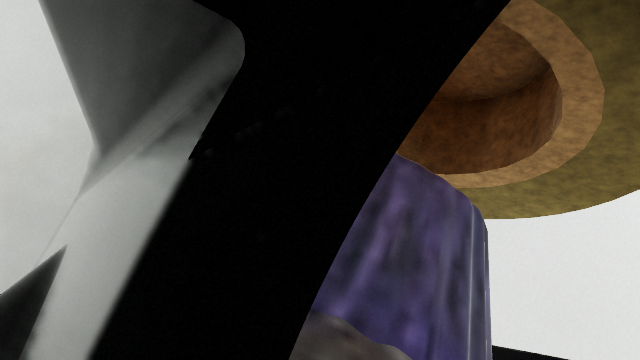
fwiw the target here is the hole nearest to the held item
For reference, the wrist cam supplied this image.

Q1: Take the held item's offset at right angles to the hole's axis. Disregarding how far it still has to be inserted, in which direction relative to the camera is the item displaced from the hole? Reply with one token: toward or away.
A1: toward
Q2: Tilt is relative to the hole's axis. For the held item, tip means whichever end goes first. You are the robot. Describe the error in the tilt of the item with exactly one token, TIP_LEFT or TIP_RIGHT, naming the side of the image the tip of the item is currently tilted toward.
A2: TIP_RIGHT
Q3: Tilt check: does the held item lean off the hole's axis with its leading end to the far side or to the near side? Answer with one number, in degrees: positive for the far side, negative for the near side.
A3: -12
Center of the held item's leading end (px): (381, 178)
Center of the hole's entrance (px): (405, 99)
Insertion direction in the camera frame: [0.28, -0.86, 0.42]
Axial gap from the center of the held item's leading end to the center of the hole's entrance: 0.0146 m
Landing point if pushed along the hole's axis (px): (405, 89)
